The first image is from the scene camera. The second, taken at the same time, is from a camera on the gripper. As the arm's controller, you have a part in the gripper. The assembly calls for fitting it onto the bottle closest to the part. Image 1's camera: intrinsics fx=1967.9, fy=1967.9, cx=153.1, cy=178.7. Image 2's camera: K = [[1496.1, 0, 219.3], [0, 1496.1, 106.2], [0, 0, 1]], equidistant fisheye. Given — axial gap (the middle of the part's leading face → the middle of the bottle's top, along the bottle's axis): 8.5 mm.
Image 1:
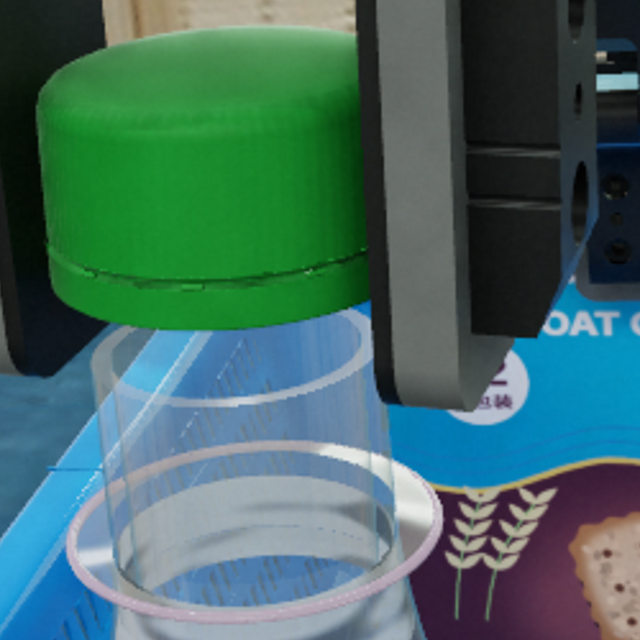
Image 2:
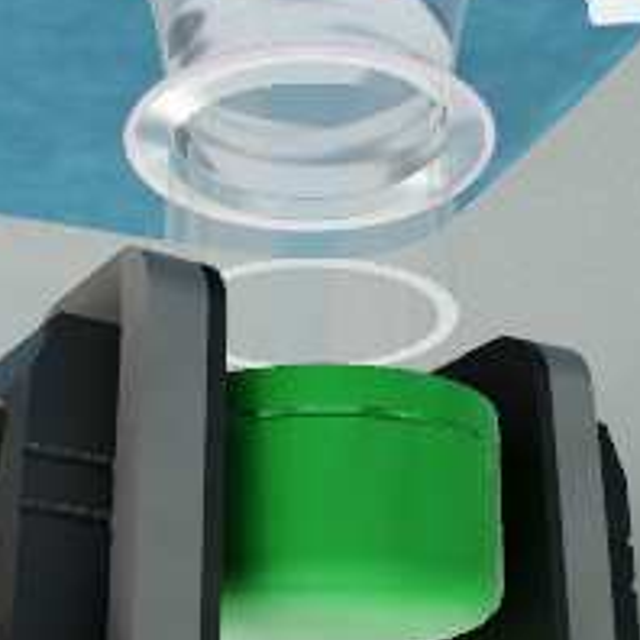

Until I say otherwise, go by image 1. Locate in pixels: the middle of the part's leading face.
x=235, y=263
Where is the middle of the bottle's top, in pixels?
x=234, y=347
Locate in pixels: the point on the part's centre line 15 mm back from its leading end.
x=220, y=88
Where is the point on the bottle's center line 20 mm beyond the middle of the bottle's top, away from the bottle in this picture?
x=211, y=122
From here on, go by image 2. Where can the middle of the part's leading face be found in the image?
x=314, y=427
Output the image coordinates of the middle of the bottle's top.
x=310, y=320
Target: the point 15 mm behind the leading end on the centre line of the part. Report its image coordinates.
x=316, y=602
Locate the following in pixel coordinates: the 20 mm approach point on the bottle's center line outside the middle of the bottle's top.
x=309, y=551
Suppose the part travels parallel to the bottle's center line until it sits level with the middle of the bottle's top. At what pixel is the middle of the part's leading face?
x=313, y=333
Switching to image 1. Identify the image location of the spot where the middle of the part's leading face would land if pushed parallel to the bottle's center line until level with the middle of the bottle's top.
x=244, y=358
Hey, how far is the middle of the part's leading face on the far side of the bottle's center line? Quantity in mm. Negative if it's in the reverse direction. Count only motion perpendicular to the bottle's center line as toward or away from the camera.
-2.7
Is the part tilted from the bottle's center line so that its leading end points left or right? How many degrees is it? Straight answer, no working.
left, 1°
